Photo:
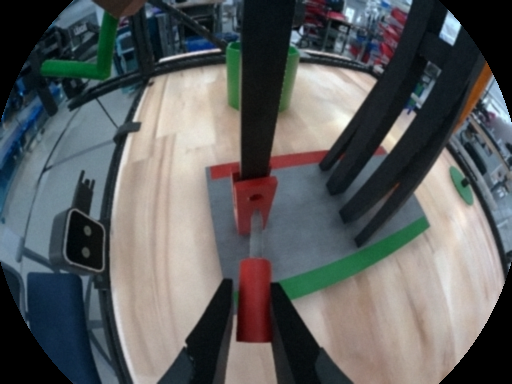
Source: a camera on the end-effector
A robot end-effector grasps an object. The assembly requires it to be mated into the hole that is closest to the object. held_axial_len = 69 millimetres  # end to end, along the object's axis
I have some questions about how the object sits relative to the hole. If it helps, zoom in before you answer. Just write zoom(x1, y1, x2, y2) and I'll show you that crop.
zoom(210, 160, 310, 260)
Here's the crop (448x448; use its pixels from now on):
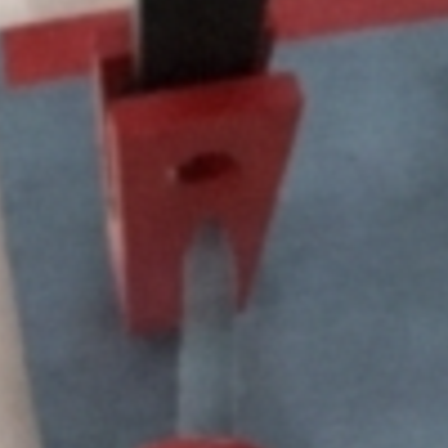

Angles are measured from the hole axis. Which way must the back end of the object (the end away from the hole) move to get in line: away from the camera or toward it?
Away from the camera

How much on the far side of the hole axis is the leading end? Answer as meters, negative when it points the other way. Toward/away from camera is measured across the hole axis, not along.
0.0053

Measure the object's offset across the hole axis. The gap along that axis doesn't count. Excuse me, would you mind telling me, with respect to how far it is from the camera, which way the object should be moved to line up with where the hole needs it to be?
Nearer the camera

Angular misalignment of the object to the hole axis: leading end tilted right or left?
right
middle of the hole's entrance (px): (206, 173)
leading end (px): (211, 220)
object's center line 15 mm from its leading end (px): (209, 320)
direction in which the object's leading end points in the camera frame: [0.02, -0.70, 0.71]
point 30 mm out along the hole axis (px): (275, 406)
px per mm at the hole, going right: 8.1
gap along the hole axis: 0.0039 m
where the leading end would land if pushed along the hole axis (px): (203, 194)
